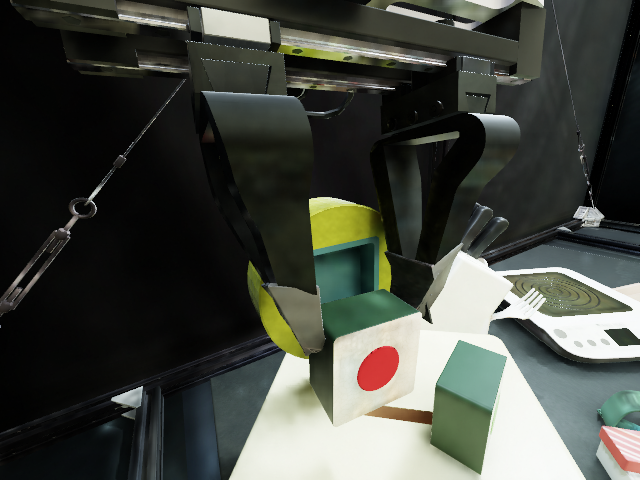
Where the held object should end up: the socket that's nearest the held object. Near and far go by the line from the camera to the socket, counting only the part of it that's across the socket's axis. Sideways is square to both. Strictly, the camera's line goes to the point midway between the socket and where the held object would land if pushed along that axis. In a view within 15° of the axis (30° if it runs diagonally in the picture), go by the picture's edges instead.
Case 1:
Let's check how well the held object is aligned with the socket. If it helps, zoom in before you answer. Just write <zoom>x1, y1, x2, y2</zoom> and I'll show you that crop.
<zoom>200, 180, 420, 400</zoom>
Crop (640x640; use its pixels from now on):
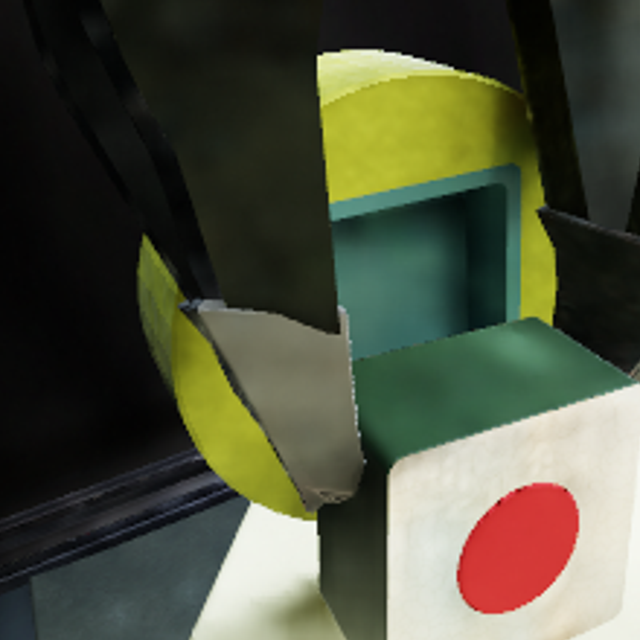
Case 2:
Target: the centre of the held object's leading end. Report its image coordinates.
(430, 452)
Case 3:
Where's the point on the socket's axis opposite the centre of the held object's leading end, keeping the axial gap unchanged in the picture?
(486, 371)
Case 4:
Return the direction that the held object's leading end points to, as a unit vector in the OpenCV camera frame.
[-0.43, -0.25, 0.87]
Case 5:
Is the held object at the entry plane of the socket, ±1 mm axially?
No
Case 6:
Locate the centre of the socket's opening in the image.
(412, 311)
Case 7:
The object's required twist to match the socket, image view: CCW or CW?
CCW
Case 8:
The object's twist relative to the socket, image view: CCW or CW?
CW
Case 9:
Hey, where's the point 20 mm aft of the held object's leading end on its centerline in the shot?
(514, 542)
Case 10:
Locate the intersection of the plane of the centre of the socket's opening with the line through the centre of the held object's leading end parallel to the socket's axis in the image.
(364, 380)
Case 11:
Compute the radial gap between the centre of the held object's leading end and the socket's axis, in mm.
14.2 mm
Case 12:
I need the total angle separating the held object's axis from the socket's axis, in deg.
0.5 degrees
